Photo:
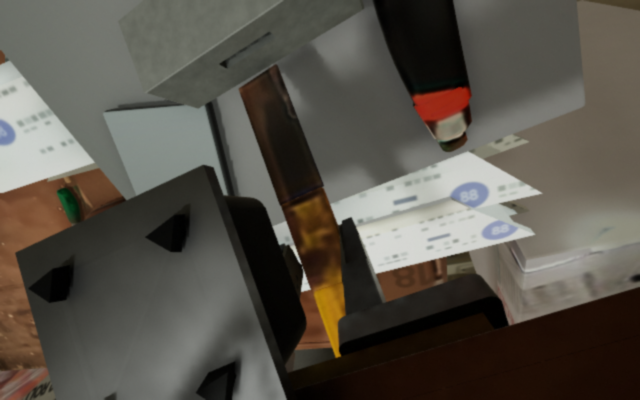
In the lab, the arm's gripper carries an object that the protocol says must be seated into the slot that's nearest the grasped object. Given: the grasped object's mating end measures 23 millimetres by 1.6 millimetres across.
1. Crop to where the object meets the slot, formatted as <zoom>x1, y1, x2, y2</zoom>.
<zoom>130, 20, 360, 250</zoom>
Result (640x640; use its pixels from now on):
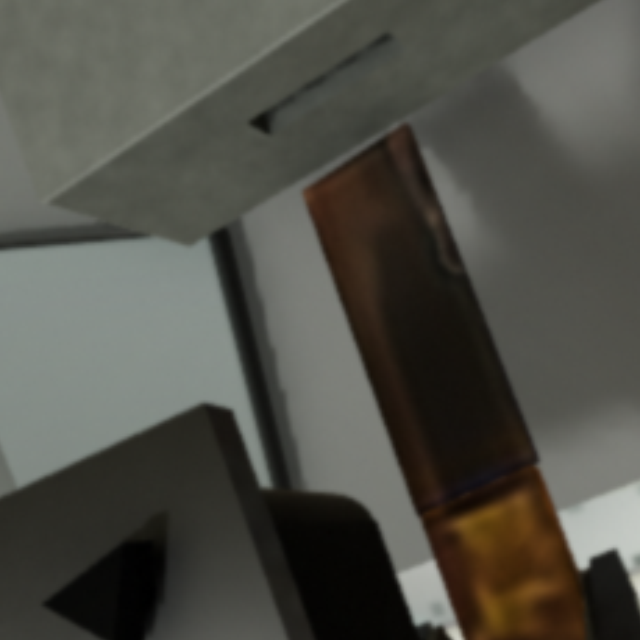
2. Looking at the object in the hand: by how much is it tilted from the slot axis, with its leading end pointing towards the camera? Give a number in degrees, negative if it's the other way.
-7.3
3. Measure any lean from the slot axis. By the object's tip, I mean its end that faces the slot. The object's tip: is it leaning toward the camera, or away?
away
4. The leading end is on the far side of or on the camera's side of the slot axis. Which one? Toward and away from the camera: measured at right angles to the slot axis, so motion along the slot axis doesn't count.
Far side
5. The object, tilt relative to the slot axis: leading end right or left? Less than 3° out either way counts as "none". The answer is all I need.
none
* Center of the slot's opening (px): [326, 86]
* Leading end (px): [354, 158]
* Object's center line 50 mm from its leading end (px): [451, 419]
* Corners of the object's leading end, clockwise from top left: [301, 189], [404, 122], [409, 126], [307, 193]
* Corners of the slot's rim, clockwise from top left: [246, 123], [389, 31], [407, 49], [270, 136]
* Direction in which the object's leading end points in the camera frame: [-0.35, -0.92, 0.16]
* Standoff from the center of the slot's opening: 5.7 mm
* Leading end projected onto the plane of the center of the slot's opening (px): [342, 128]
